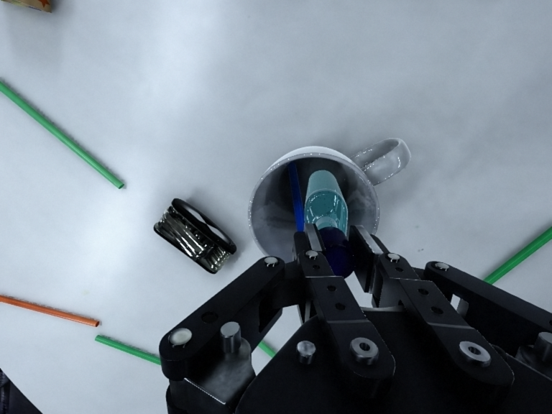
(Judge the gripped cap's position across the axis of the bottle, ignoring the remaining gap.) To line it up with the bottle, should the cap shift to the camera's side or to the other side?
the camera's side
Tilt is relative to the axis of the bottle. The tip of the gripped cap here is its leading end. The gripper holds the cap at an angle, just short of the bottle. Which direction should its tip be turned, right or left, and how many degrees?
Right, 4 degrees
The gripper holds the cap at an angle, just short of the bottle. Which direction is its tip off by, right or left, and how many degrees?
Left, 4 degrees
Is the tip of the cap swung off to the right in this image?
No.
